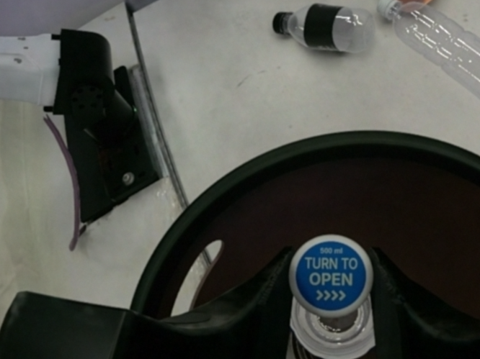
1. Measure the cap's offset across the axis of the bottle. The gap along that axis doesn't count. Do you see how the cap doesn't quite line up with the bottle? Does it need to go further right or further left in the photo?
It needs to go further right.

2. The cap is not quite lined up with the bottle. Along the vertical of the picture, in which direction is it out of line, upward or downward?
Upward

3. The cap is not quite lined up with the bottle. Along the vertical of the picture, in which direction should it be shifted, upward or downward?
Downward

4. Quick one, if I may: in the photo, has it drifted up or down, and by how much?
Up, 13.8 mm
